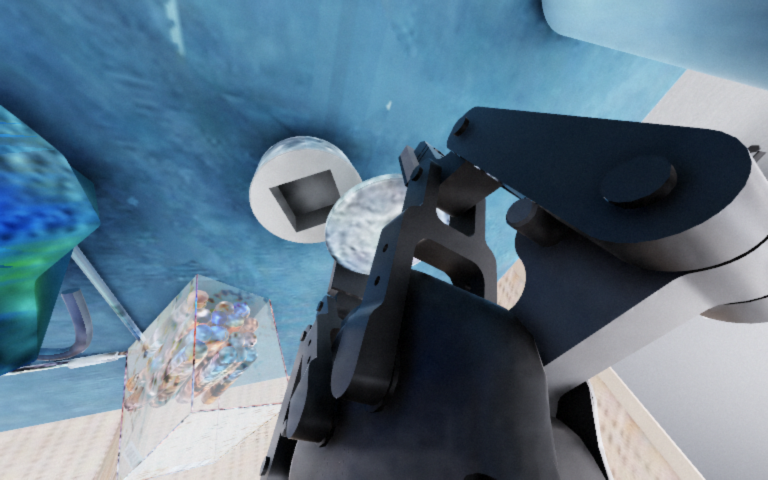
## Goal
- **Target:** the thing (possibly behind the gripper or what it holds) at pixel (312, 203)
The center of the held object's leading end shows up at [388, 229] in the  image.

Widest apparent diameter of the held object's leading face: 125 px
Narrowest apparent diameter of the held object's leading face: 92 px
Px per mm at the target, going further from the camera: 1.6
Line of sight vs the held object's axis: 44 deg
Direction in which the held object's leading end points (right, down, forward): [-0.22, -0.68, 0.70]
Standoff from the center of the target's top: 25.9 mm
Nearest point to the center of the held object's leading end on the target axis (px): [316, 234]
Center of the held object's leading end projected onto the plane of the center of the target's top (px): [374, 201]
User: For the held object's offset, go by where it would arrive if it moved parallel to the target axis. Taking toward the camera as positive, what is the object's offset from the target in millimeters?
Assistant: -11.2 mm
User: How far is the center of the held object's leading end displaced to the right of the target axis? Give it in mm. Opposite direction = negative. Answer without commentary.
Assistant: 34.4
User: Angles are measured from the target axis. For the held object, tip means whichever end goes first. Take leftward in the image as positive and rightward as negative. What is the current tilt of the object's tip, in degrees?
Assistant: -4°
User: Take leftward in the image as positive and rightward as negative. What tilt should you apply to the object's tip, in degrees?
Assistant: 4°
